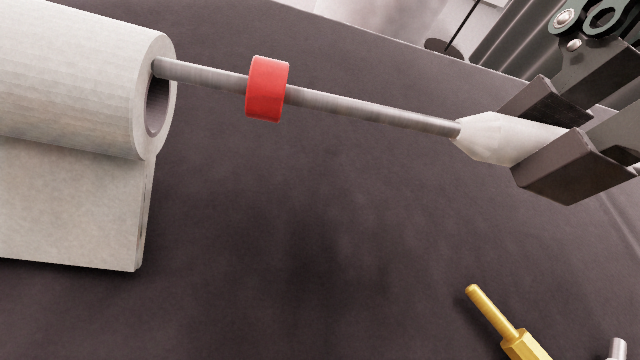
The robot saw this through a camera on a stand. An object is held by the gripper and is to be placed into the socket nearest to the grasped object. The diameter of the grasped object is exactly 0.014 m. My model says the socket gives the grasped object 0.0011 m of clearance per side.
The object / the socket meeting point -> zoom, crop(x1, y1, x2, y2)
crop(0, 0, 330, 330)
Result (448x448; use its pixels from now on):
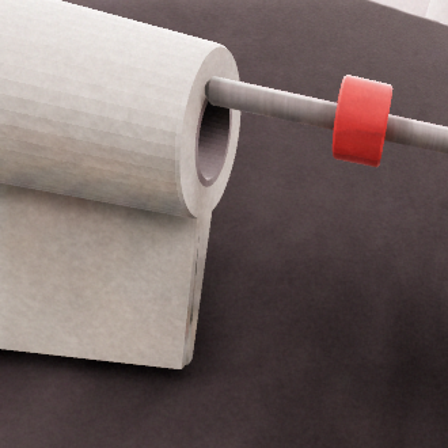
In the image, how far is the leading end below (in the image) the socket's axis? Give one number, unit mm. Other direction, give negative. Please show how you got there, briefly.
Leading end at (207, 89), socket at (215, 135)
Gap along the axis ≈ 0.3 mm
Pushed straight in, it lands at (205, 89)
Its miss has a component of 43.3 px toward the top of the picture
Scale that way ≈ 5.95 px/mm
Offset = 43.3 / 5.95 = 7.3 mm
Final answer: -7.3
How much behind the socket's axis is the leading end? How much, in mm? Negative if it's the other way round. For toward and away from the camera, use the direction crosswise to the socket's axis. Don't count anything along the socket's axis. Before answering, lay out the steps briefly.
Leading end at (207, 89), socket at (215, 135)
Gap along the axis ≈ 0.3 mm
Pushed straight in, it lands at (205, 89)
Its miss has a component of 15.4 px toward the viewer
Scale that way ≈ 2.01 px/mm
Offset = 15.4 / 2.01 = 7.7 mm
Final answer: -7.7
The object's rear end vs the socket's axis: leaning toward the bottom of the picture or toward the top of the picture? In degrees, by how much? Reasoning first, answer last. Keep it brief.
Leading end at (207, 89)
30 mm back along its center line: (391, 128)
If it were straight, that would be at (390, 134)
The difference has a component of 5.8 px toward the top of the picture
At about 5.85 px/mm, that's 5.8 / 5.85 = 1.0 mm
Its rear end leans asin(1.0 / 30) = 2° that way, so its leading end points toward the bottom of the picture
Final answer: 2 degrees up
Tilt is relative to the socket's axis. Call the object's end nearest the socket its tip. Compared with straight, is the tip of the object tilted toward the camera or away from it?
The tip is tilted 2° away from the camera.
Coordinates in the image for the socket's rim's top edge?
(221, 90)
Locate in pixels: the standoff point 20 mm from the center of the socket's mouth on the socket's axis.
(326, 161)
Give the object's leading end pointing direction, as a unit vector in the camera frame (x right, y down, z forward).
[-0.97, -0.16, -0.17]
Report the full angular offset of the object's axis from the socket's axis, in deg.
3
